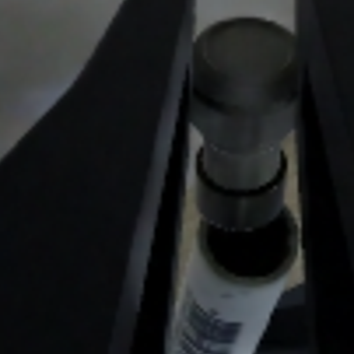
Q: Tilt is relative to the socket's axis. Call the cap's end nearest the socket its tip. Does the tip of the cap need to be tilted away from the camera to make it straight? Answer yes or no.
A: yes
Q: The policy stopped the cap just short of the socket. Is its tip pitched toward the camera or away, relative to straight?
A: Its tip is pitched toward the camera.
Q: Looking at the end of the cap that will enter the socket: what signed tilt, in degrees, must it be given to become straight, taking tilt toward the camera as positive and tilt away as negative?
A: -13°
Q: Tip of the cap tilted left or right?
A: Right
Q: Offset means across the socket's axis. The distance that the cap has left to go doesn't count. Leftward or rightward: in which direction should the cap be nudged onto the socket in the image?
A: Rightward
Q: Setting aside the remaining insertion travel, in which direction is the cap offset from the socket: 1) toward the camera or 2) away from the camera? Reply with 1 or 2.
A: 1
